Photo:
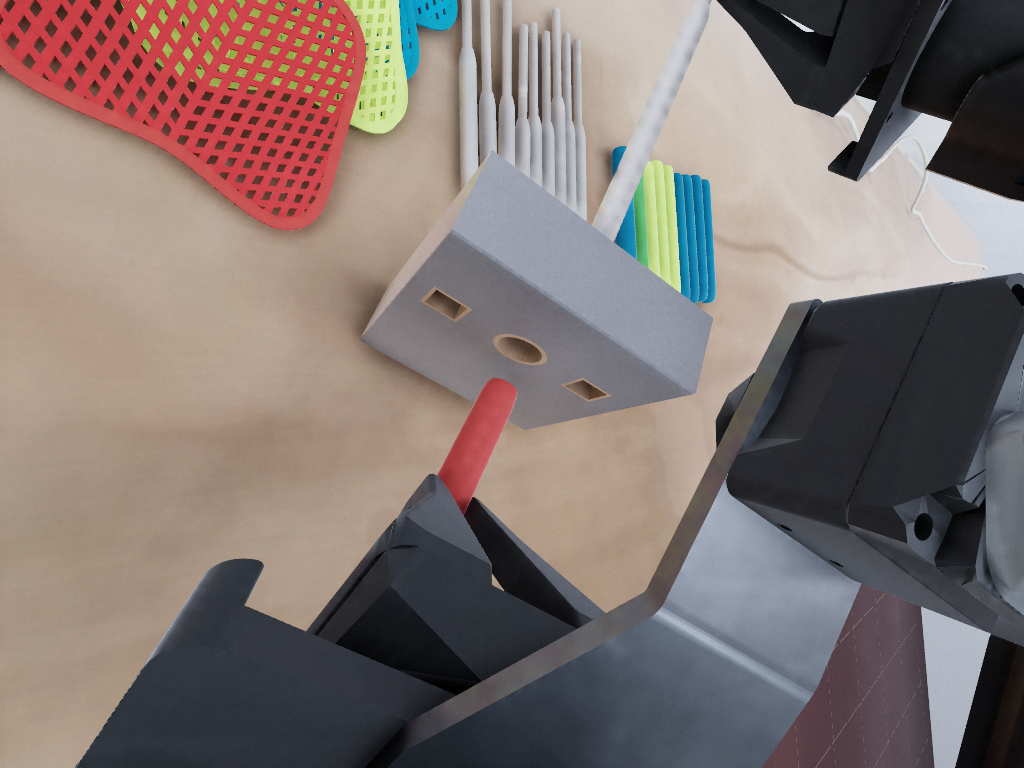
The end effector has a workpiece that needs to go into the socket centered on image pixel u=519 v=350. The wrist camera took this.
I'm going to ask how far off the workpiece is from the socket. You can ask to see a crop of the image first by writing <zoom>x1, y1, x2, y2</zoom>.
<zoom>360, 270, 630, 540</zoom>
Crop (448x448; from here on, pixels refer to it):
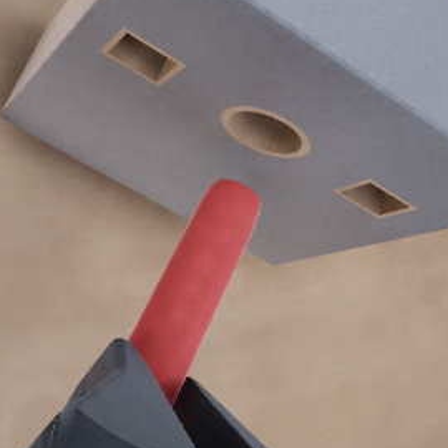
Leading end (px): [237, 192]
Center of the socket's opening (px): [265, 133]
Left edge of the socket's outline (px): [229, 118]
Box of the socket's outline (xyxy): [229, 111, 302, 153]
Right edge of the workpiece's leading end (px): [262, 204]
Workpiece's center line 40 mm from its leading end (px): [157, 358]
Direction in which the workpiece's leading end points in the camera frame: [0.39, -0.82, 0.42]
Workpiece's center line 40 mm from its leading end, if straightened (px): [168, 365]
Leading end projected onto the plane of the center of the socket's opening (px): [253, 152]
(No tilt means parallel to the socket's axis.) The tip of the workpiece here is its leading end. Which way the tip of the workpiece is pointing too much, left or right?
It points too much to the right.
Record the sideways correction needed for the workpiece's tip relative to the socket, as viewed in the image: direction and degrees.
Left, 4°
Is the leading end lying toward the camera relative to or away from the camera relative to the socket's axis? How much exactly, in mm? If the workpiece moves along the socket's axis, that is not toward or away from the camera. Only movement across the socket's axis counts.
Away, 11 mm
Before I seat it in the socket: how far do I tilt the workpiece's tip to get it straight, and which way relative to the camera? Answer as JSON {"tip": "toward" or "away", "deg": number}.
{"tip": "toward", "deg": 3}
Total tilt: 5°
